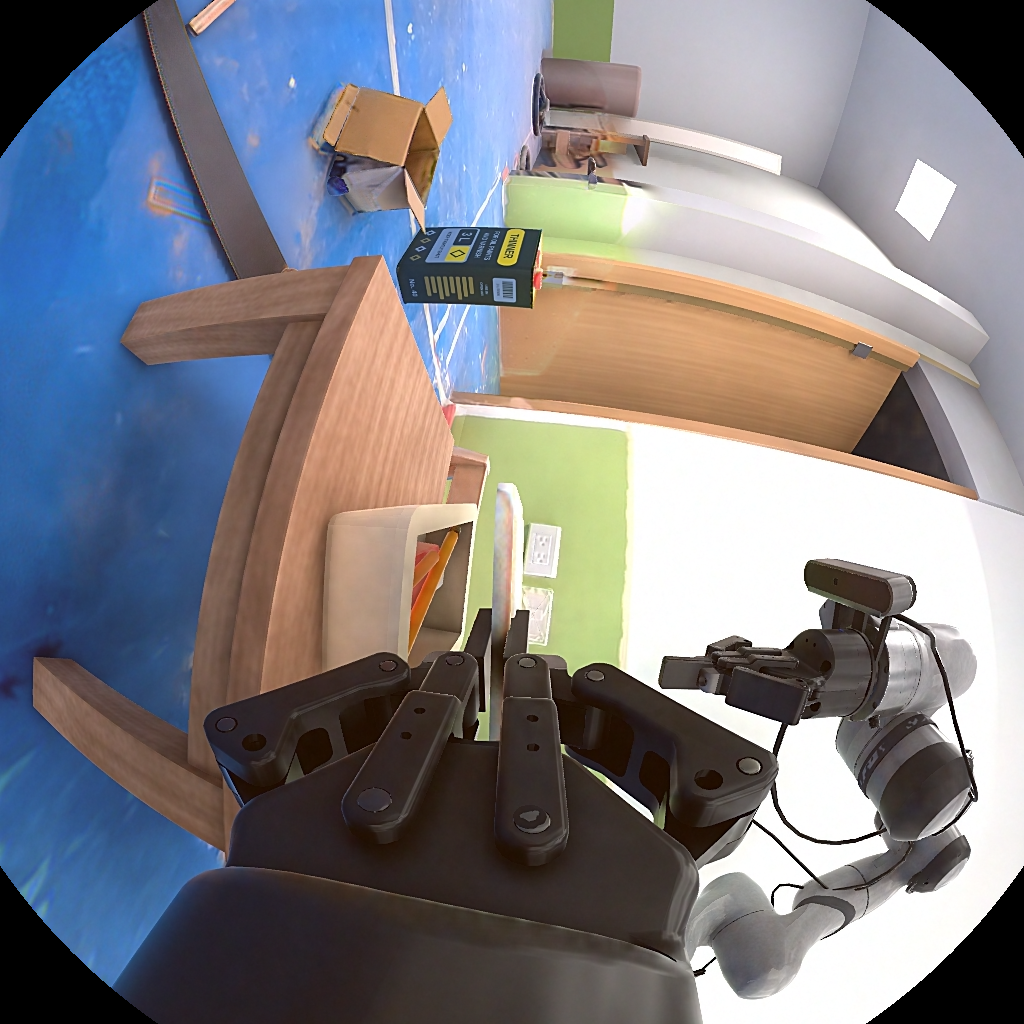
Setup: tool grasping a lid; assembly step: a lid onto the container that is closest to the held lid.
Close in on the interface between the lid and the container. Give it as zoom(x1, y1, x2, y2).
zoom(180, 380, 720, 920)
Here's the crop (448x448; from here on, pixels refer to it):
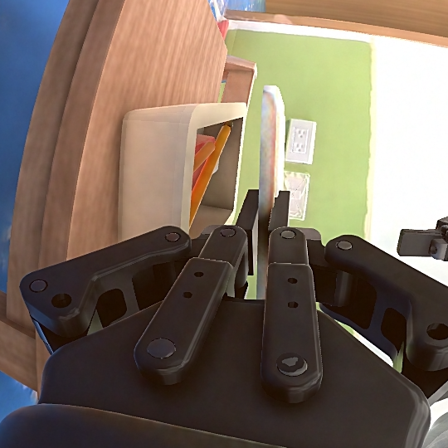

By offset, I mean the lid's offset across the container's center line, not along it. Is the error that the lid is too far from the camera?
No

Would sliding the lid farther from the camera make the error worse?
No

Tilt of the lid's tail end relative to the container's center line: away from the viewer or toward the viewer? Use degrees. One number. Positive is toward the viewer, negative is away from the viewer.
-1

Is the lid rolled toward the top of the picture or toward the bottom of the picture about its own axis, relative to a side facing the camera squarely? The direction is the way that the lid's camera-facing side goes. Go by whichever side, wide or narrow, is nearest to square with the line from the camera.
Down

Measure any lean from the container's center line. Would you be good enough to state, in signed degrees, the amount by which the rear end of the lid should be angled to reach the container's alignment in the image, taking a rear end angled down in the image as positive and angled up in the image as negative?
+6°

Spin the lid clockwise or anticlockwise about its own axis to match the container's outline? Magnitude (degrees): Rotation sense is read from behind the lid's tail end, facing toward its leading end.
Anticlockwise, 4 degrees

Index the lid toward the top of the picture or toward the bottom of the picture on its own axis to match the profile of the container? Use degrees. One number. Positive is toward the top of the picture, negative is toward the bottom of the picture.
-4
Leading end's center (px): (269, 190)
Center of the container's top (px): (220, 182)
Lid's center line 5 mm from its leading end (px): (277, 190)
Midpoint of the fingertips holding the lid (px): (269, 209)
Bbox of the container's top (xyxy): [177, 102, 247, 314]
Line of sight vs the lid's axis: 87 degrees
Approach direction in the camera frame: [-0.99, -0.12, 0.08]
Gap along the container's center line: 37 mm
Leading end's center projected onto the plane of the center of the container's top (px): (214, 181)
